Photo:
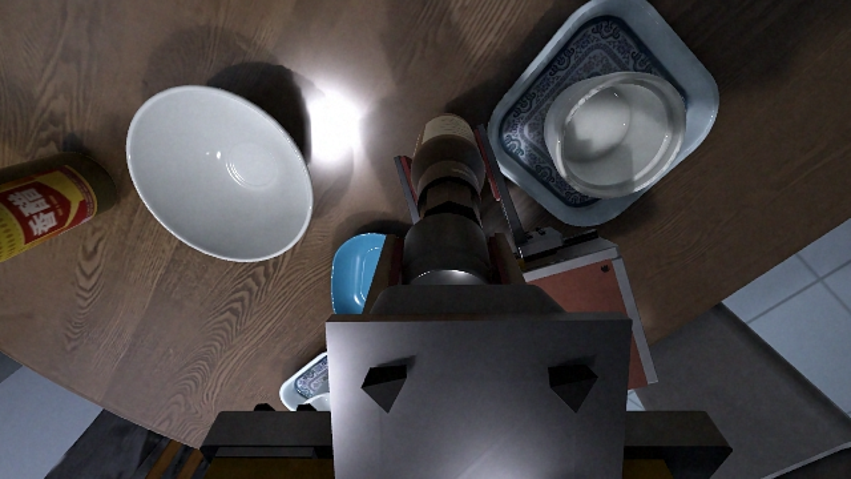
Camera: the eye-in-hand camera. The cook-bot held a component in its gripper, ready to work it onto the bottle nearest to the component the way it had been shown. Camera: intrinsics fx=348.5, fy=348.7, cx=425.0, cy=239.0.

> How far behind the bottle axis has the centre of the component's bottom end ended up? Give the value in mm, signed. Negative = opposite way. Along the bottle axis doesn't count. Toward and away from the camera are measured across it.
1.9
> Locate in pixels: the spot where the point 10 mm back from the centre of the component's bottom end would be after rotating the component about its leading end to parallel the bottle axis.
(445, 260)
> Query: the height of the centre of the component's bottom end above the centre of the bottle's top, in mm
10.0
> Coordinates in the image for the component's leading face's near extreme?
(443, 213)
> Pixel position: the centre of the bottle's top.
(450, 230)
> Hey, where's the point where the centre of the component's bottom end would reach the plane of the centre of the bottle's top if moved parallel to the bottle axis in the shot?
(444, 234)
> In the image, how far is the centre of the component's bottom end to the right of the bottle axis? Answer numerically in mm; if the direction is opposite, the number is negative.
-2.2
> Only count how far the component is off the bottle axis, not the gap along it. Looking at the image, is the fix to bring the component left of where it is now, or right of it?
The fix is to bring it right.
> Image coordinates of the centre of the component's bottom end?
(444, 246)
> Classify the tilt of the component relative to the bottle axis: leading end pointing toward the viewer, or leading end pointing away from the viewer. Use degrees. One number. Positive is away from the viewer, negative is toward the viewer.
-11
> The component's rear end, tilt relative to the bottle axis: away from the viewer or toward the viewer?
away
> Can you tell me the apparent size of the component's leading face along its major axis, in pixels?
82
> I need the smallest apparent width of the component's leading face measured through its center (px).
63
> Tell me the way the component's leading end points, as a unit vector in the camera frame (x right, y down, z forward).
[0.01, -0.63, 0.78]
